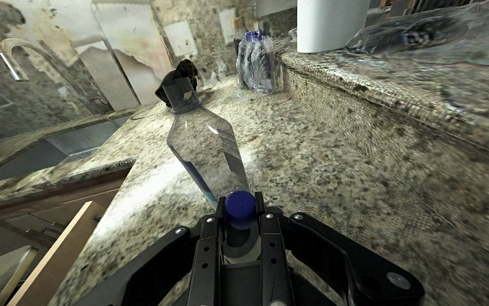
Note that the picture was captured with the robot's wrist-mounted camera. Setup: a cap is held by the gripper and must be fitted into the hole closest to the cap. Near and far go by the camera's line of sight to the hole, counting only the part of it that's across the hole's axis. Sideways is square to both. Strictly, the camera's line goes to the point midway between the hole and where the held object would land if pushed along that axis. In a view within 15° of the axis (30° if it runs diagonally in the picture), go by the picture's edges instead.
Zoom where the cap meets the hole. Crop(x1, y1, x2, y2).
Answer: crop(190, 180, 290, 280)
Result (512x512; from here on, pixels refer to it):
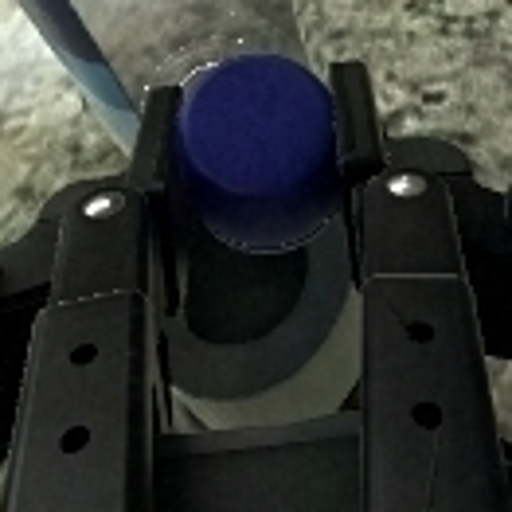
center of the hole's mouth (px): (236, 263)
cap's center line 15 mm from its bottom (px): (264, 136)
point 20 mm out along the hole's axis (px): (213, 223)
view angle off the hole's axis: 26.1 deg
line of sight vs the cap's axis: 22.9 deg
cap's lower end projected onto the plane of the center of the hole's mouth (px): (302, 252)
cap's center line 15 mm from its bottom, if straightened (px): (249, 131)
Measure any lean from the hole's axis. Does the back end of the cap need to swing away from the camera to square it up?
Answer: Yes
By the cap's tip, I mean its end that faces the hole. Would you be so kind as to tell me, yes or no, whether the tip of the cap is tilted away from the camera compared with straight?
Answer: Yes
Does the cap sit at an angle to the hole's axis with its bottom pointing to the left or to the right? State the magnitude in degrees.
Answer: 6.9 deg left
